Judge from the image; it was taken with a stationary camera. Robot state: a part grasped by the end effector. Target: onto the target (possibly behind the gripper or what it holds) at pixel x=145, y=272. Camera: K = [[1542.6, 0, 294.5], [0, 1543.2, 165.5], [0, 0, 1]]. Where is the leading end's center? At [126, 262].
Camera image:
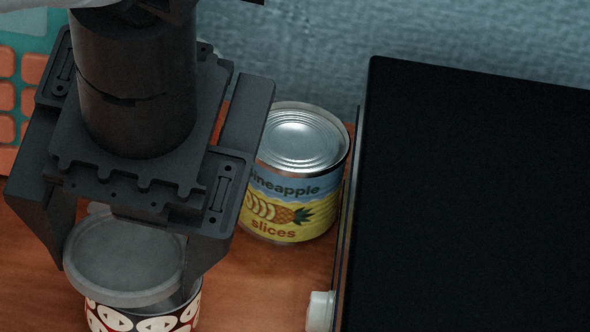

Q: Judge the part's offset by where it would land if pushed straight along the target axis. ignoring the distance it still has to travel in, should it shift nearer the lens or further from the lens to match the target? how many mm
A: further from the lens, 5 mm
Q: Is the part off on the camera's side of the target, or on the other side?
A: the camera's side
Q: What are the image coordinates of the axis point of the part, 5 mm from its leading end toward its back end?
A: [126, 255]
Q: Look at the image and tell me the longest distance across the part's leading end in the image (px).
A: 126 px
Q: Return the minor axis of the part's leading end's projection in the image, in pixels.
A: 90 px
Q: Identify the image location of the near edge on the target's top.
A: [142, 316]
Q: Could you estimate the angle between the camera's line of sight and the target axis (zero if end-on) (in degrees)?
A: 43°
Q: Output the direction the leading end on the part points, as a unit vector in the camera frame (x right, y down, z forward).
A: [-0.11, 0.74, 0.67]
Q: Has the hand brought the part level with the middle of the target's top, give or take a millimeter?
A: no
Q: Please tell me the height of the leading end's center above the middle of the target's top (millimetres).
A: 12 mm
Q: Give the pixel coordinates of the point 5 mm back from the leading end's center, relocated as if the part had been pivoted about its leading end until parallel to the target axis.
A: [126, 255]
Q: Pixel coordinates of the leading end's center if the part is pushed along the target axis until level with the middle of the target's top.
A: [125, 277]
